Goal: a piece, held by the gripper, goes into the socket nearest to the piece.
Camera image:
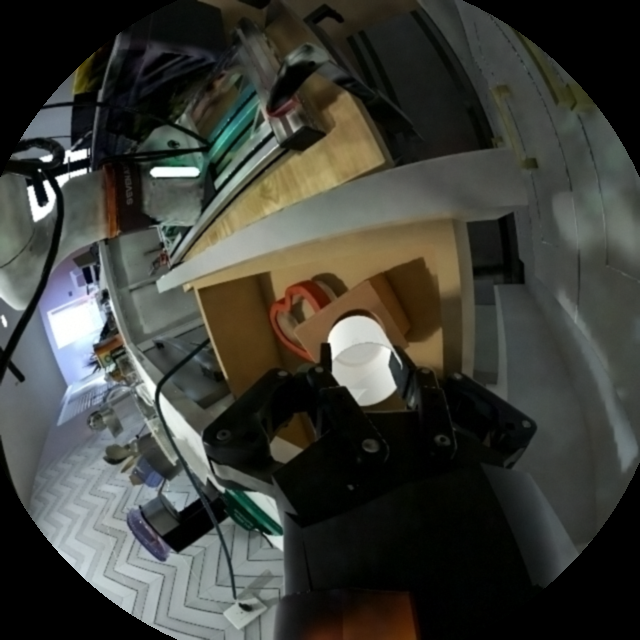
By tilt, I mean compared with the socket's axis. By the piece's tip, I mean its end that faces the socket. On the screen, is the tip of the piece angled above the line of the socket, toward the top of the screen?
Yes
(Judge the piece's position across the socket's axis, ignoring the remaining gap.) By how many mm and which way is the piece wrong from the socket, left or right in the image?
3.5 mm left
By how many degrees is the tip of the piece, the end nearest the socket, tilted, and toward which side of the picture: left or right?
2° to the right
